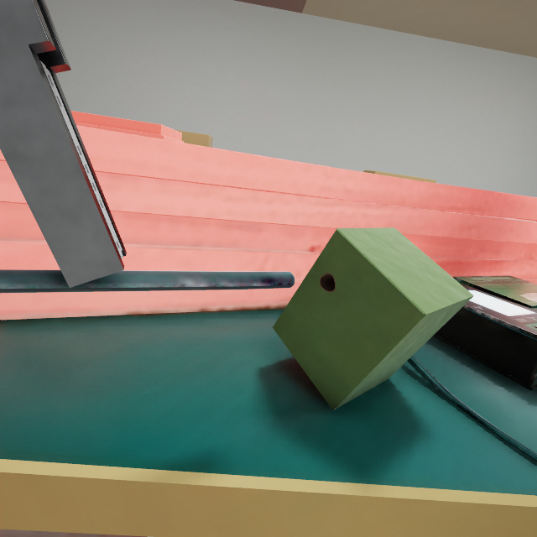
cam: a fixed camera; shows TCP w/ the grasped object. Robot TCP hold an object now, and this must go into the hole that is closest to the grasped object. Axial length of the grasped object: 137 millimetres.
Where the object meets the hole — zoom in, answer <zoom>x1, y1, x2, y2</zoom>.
<zoom>220, 150, 440, 370</zoom>
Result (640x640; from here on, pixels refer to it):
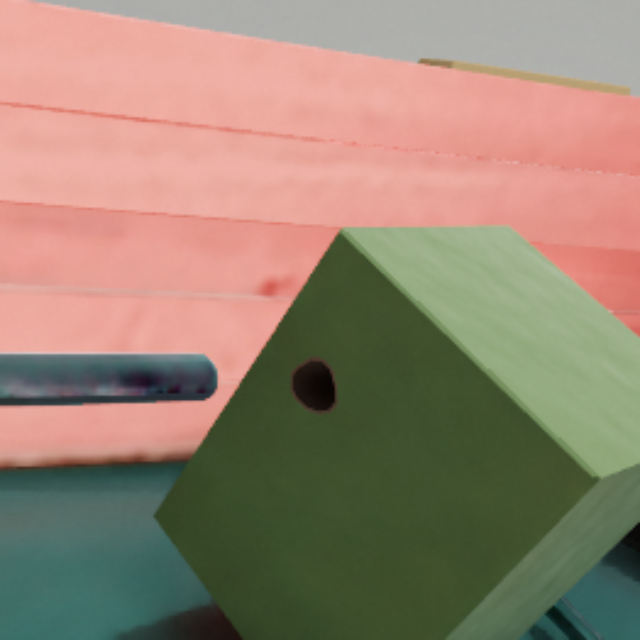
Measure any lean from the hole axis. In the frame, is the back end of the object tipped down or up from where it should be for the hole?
up
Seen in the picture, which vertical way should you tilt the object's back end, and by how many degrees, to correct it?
Down, 7°
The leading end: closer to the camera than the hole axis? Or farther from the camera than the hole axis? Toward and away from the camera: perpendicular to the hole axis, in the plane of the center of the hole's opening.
closer
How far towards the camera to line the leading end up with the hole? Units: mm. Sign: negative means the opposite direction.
-7.7
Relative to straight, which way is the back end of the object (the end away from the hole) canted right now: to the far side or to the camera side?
Far side
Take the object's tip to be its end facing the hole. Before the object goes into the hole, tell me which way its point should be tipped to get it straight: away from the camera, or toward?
Away
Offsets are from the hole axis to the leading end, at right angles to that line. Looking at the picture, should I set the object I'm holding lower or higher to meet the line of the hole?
lower
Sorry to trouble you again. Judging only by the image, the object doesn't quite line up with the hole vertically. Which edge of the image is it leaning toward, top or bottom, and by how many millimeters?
Top, 3.4 mm
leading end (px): (209, 377)
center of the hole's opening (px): (313, 387)
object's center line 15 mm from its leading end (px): (95, 377)
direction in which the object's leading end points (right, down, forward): [0.84, 0.01, 0.54]
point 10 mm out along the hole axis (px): (266, 396)
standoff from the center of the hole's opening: 28.0 mm
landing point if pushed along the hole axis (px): (354, 355)
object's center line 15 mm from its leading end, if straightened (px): (111, 392)
